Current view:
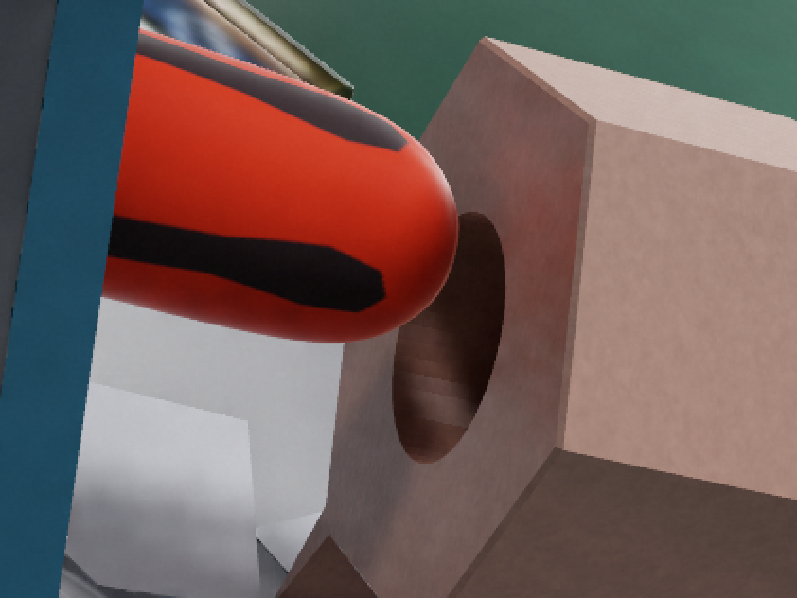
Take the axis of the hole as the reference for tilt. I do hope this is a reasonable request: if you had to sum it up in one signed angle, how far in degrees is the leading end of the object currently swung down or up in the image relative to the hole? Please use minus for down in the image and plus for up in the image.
-2°

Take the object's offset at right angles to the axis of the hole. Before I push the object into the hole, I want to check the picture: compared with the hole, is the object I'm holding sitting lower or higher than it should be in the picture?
higher

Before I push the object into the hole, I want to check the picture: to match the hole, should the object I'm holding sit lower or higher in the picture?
lower

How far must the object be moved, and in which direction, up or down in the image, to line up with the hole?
8.2 mm down

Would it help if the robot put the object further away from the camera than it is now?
Yes

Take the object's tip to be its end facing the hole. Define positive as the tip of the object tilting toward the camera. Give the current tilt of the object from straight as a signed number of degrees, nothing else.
-5

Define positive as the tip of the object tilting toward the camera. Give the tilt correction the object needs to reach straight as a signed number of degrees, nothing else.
5
